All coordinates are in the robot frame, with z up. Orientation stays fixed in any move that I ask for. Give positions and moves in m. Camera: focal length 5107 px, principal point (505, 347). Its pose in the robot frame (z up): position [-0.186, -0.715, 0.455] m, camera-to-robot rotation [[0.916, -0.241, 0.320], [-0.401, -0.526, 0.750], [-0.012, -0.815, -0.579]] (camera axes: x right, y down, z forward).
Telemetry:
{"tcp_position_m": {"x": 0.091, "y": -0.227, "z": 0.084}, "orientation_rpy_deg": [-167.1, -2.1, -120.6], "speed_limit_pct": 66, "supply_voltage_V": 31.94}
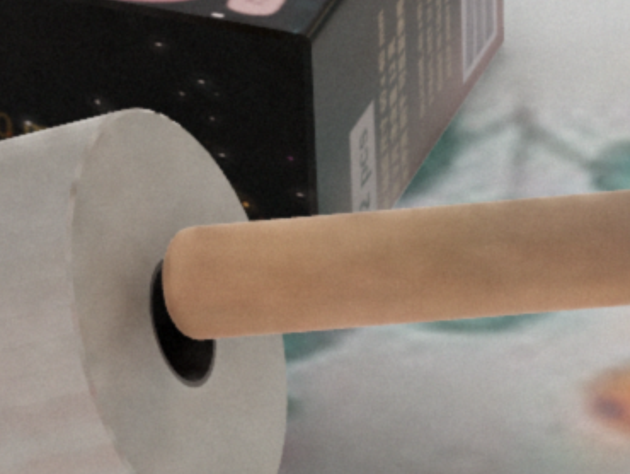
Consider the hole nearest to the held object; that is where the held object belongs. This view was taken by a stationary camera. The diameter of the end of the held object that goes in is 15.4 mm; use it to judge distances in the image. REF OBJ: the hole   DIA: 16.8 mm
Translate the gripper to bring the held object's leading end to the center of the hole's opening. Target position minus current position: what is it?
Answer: {"x": 0.004, "y": 0.004, "z": -0.010}

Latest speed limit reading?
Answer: 66%
